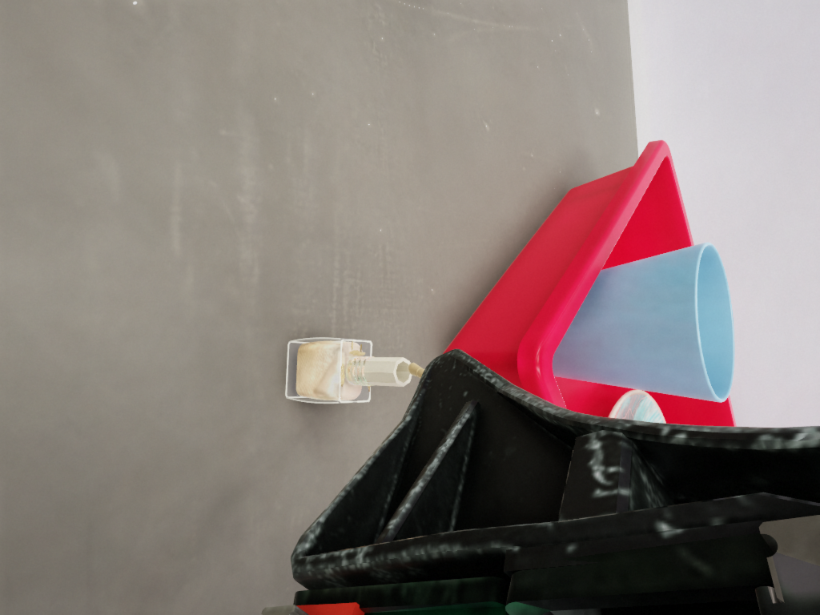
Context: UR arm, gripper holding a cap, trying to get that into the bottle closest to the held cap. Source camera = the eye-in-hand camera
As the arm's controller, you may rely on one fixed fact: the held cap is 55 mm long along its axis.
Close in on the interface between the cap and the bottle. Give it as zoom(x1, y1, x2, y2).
zoom(370, 300, 470, 400)
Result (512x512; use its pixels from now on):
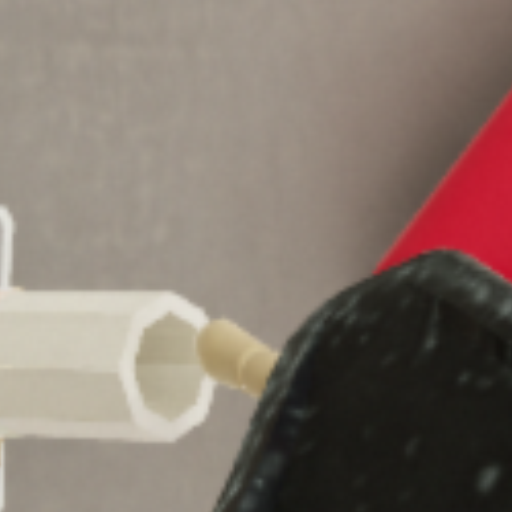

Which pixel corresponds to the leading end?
x=203, y=341

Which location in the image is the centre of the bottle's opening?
x=170, y=367

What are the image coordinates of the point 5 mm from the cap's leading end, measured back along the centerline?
x=231, y=356

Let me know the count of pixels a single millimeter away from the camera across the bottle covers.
8.9

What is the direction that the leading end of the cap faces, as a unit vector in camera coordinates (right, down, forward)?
[-0.41, -0.12, 0.91]

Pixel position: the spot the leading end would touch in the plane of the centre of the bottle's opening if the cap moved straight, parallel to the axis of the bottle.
x=172, y=341

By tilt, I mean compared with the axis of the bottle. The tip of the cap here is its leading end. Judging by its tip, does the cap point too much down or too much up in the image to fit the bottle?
up

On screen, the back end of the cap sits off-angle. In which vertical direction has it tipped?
Down

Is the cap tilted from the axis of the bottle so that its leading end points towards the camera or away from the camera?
Away
